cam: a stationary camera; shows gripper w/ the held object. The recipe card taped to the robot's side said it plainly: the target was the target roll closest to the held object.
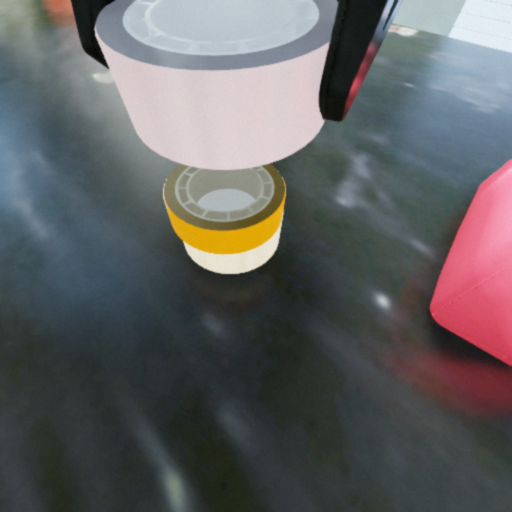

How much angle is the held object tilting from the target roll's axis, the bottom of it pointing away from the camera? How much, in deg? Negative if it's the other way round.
4

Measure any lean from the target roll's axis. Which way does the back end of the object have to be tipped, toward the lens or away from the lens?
Away from the lens

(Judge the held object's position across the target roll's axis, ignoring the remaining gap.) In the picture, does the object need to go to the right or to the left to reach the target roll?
It needs to go to the left.

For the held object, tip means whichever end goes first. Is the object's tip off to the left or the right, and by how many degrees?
The right, 3°

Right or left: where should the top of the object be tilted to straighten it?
right

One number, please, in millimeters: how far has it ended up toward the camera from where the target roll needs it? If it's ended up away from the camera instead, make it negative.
+10 mm

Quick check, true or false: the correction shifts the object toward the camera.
False

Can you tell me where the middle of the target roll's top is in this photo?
(225, 185)

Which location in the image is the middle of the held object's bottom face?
(230, 105)

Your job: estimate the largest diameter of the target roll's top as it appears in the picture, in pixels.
123 px

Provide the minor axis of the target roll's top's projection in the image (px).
81 px

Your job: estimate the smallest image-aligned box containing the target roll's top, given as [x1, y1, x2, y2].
[162, 149, 285, 231]

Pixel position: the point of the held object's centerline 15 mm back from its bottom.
(223, 25)

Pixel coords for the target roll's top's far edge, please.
(223, 149)

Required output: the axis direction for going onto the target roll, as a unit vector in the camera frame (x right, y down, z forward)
[-0.03, 0.58, 0.81]

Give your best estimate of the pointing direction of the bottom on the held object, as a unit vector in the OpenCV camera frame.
[0.00, 0.52, 0.86]

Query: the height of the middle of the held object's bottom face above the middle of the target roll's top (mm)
32 mm

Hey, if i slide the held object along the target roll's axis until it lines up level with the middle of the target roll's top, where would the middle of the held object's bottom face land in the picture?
(234, 205)

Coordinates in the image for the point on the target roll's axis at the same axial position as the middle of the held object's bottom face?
(217, 86)
